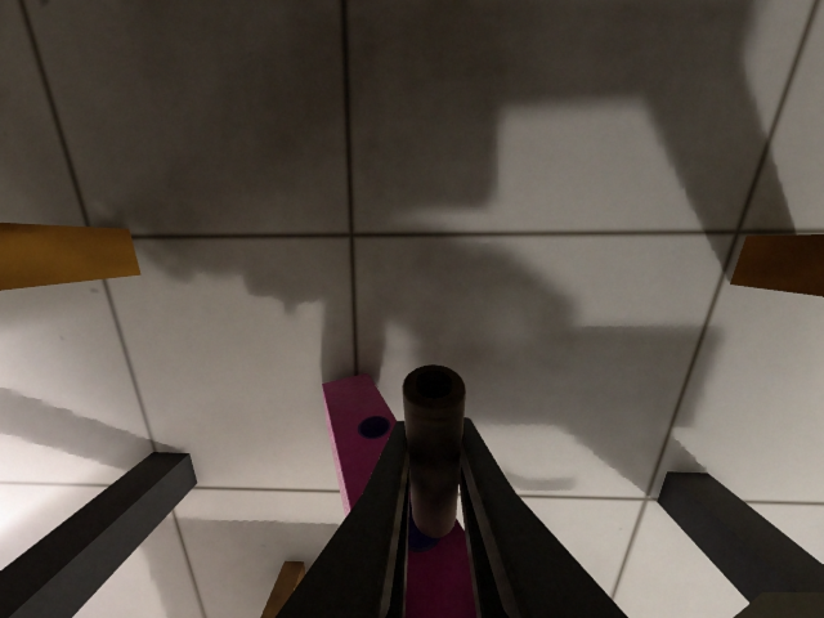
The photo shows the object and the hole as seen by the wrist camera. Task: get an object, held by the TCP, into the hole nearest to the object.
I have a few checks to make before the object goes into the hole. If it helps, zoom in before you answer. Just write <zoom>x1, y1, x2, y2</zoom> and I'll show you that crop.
<zoom>360, 340, 620, 600</zoom>
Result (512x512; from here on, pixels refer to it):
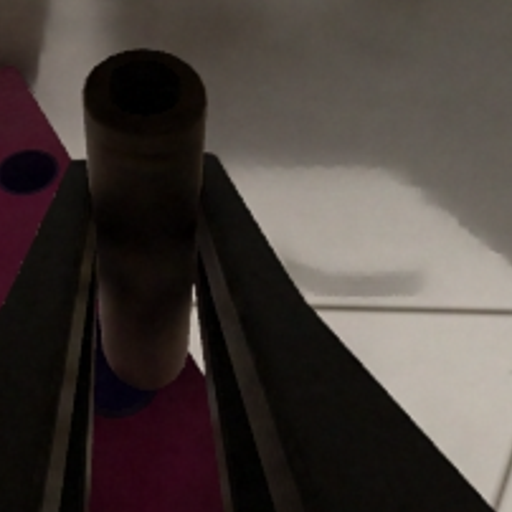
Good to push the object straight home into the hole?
Not yet. Tilt the object's back end 12.8° to the far side, pivoting on its leading end. Move the object 0.007 m left and 0.001 m to the far side. Then guide it straight in.
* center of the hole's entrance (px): (114, 358)
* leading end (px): (145, 337)
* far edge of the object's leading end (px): (143, 289)
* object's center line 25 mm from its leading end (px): (144, 273)
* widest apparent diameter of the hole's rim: 95 px
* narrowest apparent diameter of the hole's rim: 87 px
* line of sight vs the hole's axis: 34.7°
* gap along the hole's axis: 0.008 m
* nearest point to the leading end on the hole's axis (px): (114, 331)
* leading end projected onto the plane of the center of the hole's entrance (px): (144, 364)
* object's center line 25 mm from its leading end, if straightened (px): (146, 246)
